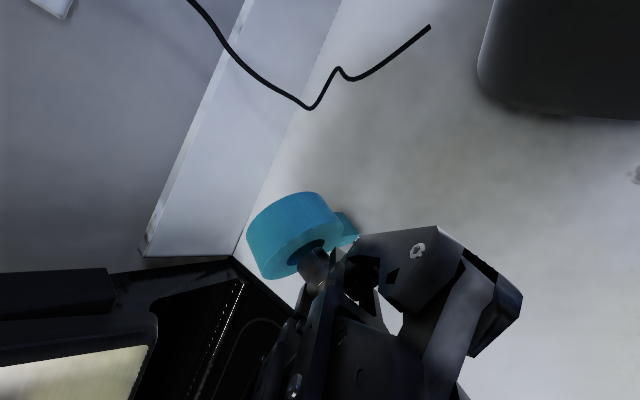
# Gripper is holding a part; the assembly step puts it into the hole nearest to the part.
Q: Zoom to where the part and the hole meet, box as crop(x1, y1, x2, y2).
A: crop(260, 210, 360, 310)
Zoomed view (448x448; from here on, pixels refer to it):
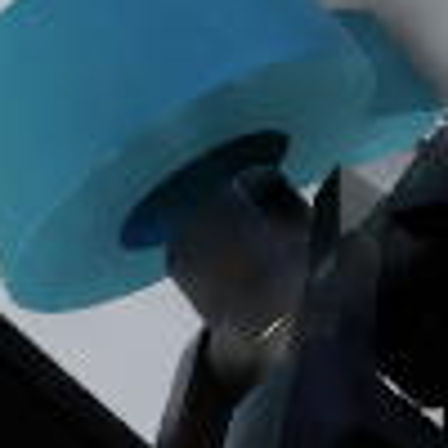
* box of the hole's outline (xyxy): [120, 129, 289, 250]
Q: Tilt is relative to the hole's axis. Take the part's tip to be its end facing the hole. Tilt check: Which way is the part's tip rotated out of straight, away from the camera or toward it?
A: The tip is rotated 4.5° away from the camera.
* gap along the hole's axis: 0.0052 m
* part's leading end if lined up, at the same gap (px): (222, 216)
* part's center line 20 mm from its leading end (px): (295, 306)
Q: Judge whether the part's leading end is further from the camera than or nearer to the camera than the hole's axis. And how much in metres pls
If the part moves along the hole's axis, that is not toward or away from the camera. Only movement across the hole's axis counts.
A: Hard to tell from this view: probably between 0.0040 m nearer and 0.0070 m further. I'd look again from closer, or from another side.
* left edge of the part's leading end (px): (162, 267)
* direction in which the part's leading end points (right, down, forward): [-0.63, -0.58, 0.51]
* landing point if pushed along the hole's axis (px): (207, 192)
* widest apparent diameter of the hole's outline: 198 px
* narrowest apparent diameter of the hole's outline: 63 px
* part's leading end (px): (221, 216)
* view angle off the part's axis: 68.9°
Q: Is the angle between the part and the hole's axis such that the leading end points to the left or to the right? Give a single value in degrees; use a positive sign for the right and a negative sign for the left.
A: -8.2
